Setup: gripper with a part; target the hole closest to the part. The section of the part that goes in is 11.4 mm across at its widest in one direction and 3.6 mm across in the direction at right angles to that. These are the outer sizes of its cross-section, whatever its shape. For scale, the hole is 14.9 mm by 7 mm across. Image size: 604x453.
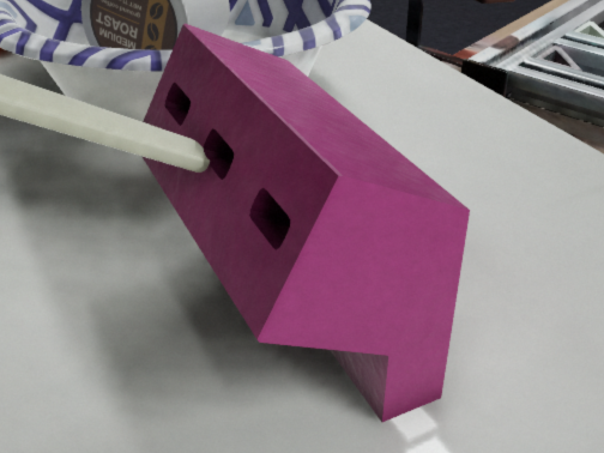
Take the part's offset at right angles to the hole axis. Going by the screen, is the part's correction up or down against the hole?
The correction is up on the screen.
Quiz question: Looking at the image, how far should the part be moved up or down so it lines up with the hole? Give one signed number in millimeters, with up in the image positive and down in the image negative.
+2 mm
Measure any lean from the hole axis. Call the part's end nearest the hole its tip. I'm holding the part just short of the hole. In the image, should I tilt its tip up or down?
Up
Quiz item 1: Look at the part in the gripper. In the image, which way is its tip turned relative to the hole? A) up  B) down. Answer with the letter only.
B
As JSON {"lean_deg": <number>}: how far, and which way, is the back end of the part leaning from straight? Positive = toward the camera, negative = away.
{"lean_deg": -2}
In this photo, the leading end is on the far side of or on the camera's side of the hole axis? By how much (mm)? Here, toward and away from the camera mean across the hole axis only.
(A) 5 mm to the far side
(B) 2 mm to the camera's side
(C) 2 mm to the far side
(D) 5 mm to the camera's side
A
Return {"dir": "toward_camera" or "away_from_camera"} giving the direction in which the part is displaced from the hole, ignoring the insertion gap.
{"dir": "away_from_camera"}
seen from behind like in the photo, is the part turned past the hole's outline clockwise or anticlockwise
clockwise
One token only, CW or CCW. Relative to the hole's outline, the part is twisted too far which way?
CW
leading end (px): (204, 158)
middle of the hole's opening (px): (217, 153)
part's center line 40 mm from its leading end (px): (29, 103)
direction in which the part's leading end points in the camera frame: [0.79, 0.26, 0.55]
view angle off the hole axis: 62 degrees
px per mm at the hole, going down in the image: 4.5
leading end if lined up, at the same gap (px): (216, 153)
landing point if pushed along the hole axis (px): (205, 158)
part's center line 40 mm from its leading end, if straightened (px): (27, 114)
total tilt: 4 degrees
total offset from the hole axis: 5 mm
